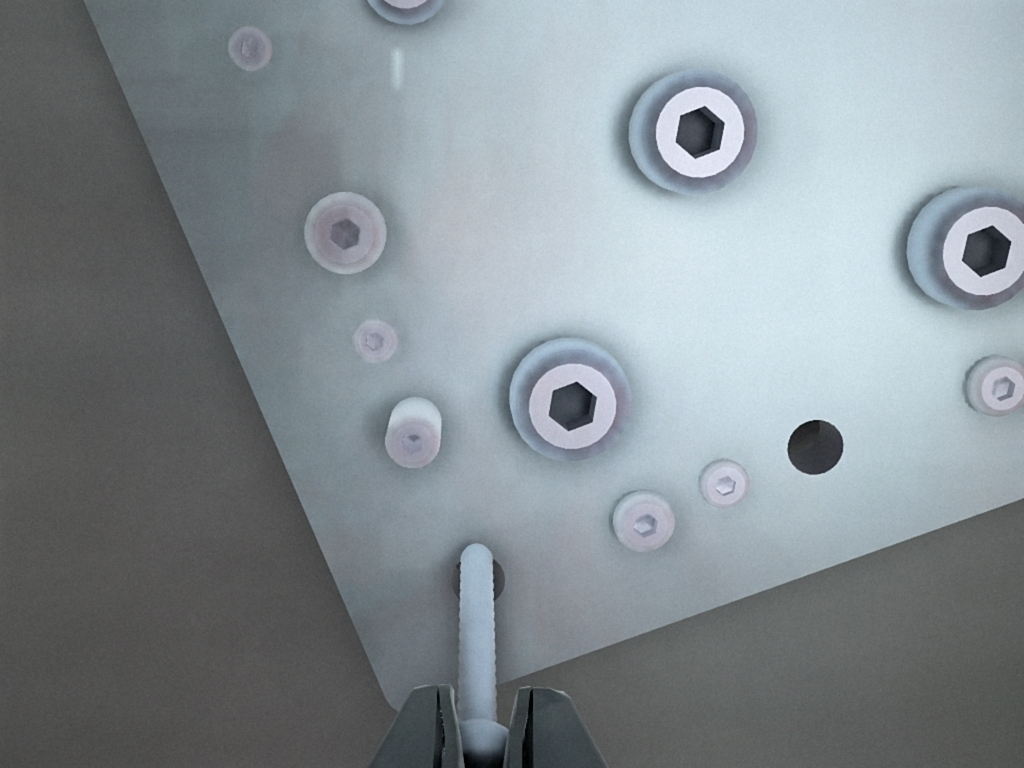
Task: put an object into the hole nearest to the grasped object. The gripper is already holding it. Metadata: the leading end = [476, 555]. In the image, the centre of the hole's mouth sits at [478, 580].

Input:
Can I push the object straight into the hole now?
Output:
No. Tilt the object's rear end 9 degrees towards the camera, pivoting on its leading end. Move the object 3.5 mm away from the camera. Then slide it straight in.
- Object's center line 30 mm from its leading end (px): [477, 723]
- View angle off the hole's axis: 21 degrees
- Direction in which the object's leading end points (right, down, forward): [-0.03, -0.35, 0.94]
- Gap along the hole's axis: 1.5 mm
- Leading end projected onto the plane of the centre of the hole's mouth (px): [476, 550]
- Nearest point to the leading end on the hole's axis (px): [478, 585]
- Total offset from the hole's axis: 3.5 mm
